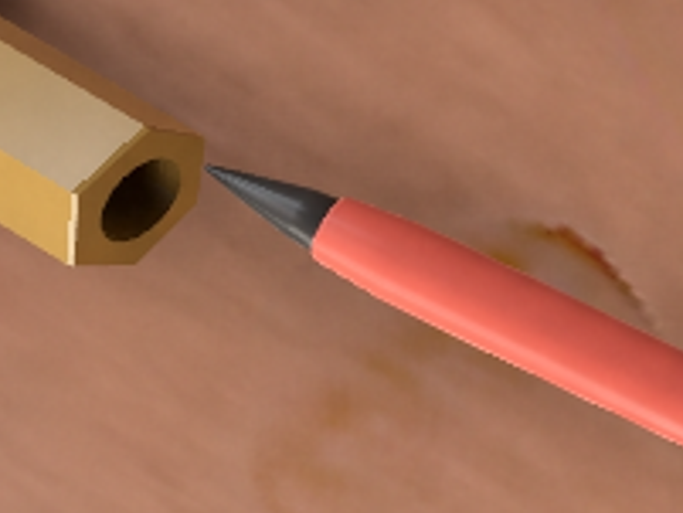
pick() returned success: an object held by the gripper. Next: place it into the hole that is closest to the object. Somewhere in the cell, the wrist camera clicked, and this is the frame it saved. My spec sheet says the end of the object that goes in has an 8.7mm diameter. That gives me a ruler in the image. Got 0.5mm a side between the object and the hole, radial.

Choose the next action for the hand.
Tilt the object's rear end 5° down in the image and 11° closer to the camera, pivoting on its leading end. Shift the object 6.0 mm down in the image and 0.5 mm closer to the camera. Then slide it straight in.
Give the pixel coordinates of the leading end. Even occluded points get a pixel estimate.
(206, 166)
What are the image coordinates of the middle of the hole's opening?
(142, 200)
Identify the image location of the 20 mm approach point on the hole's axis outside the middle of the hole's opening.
(305, 297)
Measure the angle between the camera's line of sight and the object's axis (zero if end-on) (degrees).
70
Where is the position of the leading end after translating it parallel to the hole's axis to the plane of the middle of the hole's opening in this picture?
(182, 153)
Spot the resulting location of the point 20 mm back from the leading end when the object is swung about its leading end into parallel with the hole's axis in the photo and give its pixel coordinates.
(367, 262)
